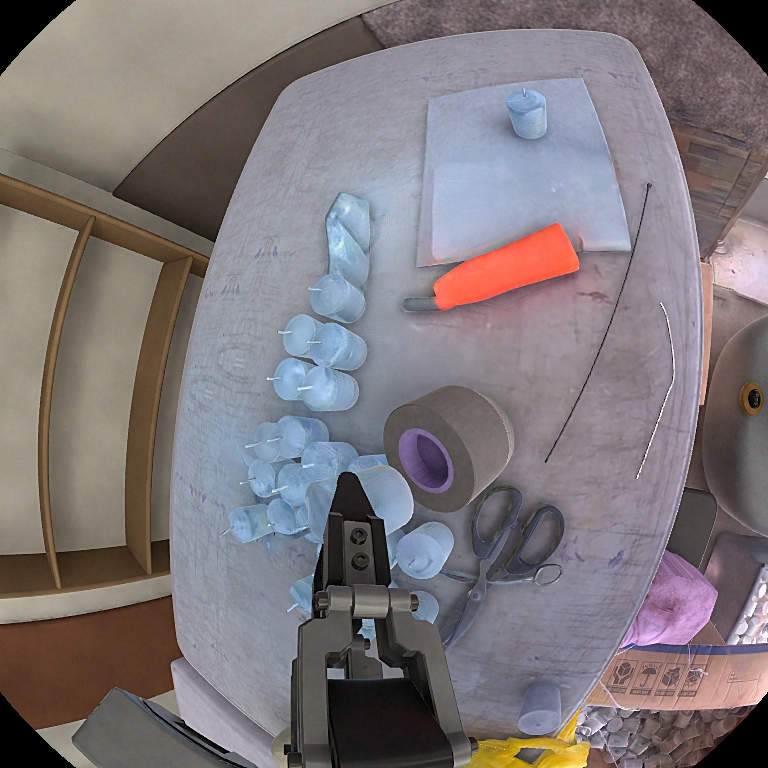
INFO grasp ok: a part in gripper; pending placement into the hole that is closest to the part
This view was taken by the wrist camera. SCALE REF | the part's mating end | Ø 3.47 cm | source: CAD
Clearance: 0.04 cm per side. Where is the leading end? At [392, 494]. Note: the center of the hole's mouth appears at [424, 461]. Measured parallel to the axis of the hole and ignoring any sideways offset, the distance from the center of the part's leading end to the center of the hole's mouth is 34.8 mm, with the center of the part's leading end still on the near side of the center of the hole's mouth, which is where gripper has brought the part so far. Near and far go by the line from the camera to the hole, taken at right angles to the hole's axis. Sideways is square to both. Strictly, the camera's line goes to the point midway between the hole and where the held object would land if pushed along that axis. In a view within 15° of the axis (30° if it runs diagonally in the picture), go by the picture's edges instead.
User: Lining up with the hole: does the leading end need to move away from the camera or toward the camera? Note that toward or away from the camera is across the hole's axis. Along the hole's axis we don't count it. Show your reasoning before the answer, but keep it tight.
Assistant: Leading end at [392, 494], hole at [424, 461]
Gap along the axis ≈ 34.8 mm
Pushed straight in, it lands at [435, 465]
Its miss has a component of 6.9 px toward the camera
Scale that way ≈ 1.1 px/mm
Offset = 6.9 / 1.1 = 6.3 mm
So: Away

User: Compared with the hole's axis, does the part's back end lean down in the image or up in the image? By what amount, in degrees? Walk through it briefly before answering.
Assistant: Leading end at [392, 494]
50 mm back along its center line: [306, 529]
If it were straight, that would be at [311, 544]
The difference has a component of 15.3 px up in the image
At about 2.26 px/mm, that's 15.3 / 2.26 = 6.8 mm
Its back end leans asin(6.8 / 50) = 8° that way, so its leading end points down in the image
So: Up, 8°

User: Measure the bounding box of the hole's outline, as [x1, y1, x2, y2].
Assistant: [402, 434, 448, 488]

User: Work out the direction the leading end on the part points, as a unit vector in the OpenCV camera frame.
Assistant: [0.76, -0.13, 0.64]

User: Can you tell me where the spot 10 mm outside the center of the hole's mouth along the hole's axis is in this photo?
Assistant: [412, 469]

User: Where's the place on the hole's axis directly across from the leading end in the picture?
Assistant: [381, 489]

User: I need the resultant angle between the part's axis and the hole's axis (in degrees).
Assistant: 9°
